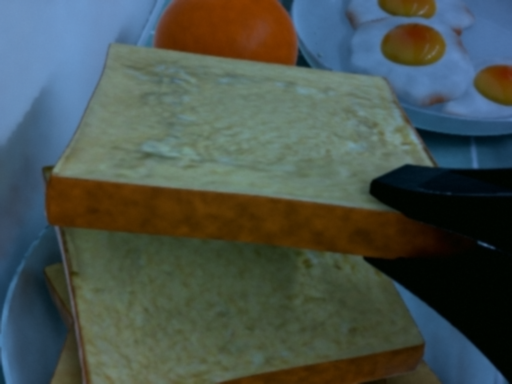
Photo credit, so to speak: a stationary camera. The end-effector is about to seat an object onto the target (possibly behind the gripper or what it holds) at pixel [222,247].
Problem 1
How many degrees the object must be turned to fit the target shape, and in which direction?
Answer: 15° counterclockwise
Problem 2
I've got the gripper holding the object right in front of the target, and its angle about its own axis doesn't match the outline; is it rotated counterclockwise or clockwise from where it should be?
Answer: It's rotated 15° clockwise from where it should be.
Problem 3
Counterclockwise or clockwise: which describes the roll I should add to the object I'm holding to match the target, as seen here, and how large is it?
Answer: Counterclockwise, 15°.
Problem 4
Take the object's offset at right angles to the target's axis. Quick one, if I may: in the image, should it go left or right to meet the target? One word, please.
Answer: left
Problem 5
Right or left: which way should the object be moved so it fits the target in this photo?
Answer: left
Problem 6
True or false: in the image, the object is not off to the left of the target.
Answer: True
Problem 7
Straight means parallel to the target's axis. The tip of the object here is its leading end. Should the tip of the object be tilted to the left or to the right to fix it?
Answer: The tip should be tilted to the right.
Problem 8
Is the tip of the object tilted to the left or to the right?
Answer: The tip is tilted to the left.
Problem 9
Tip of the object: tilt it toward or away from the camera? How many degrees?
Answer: Away, 14°
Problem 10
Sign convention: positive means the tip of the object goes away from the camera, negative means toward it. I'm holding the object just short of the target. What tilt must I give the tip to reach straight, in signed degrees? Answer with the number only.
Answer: 14
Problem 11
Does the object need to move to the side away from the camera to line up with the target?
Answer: No
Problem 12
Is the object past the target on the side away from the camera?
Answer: Yes
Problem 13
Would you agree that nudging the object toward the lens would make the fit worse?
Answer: No
